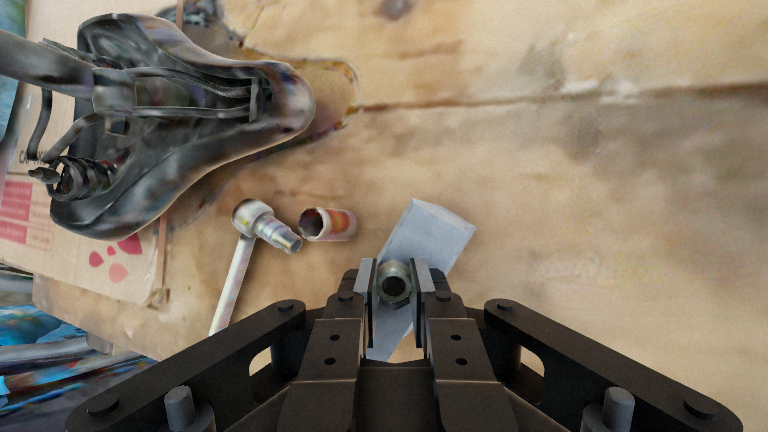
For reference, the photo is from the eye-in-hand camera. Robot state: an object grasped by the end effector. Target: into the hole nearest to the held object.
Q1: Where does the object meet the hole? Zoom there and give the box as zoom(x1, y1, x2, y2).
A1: zoom(340, 210, 460, 330)
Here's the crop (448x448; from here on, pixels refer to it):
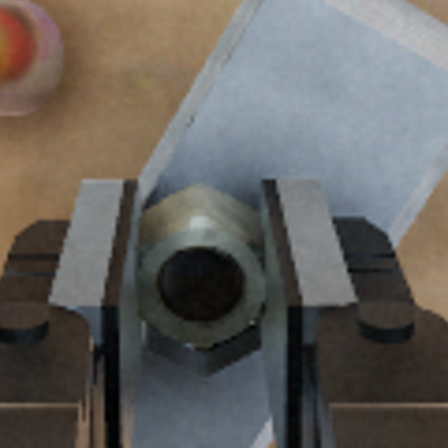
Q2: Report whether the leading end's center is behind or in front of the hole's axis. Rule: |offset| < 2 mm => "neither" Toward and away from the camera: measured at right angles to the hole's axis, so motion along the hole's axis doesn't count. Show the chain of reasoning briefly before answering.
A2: Leading end at (199, 244), hole at (204, 312)
Gap along the axis ≈ 3.9 mm
Pushed straight in, it lands at (199, 231)
Its miss has a component of 80.5 px toward the viewer
Scale that way ≈ 7.47 px/mm
Offset = 80.5 / 7.47 = 10.8 mm
So: In front
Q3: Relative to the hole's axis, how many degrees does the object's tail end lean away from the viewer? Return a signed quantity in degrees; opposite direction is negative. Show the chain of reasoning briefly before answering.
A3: Leading end at (199, 244)
10 mm back along its center line: (200, 283)
If it were straight, that would be at (200, 277)
The difference has a component of 5.6 px away from the viewer
At about 8.19 px/mm, that's 5.6 / 8.19 = 0.7 mm
Its tail end leans asin(0.7 / 10) = 4° that way, so its leading end points toward the viewer
So: 4
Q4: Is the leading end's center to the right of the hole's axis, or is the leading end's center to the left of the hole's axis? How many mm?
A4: Left, 0.4 mm
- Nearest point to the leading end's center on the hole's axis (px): (205, 326)
